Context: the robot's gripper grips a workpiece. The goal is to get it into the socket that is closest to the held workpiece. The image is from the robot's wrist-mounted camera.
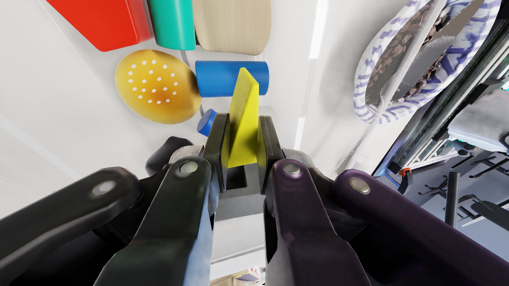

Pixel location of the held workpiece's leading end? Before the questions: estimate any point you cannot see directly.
(237, 149)
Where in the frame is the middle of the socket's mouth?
(234, 174)
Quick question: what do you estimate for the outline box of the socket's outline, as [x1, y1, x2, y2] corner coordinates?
[222, 161, 247, 190]
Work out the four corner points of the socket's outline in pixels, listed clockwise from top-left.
(222, 164), (243, 161), (247, 187), (223, 190)
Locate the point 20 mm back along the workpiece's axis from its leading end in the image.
(234, 124)
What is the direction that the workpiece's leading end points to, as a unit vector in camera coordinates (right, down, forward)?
[0.01, 0.77, 0.64]
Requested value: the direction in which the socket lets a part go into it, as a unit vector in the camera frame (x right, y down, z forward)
[-0.01, 0.78, 0.63]
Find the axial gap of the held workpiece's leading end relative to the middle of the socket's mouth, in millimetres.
48.2
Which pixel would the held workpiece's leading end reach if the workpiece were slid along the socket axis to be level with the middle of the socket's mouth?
(240, 190)
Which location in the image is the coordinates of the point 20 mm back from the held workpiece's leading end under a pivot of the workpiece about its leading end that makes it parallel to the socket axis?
(235, 124)
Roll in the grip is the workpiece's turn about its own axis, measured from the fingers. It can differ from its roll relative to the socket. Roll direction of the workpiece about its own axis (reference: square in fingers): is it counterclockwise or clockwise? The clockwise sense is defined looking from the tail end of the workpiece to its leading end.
counterclockwise
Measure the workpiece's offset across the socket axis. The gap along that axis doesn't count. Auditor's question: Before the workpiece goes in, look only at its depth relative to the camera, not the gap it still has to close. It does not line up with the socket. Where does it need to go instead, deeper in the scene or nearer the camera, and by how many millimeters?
Deeper in the scene, 18.5 mm
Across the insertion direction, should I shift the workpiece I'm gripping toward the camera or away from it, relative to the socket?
I should shift it away from the camera.
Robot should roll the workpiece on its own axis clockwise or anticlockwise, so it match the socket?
clockwise
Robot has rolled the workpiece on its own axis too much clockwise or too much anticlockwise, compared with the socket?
anticlockwise
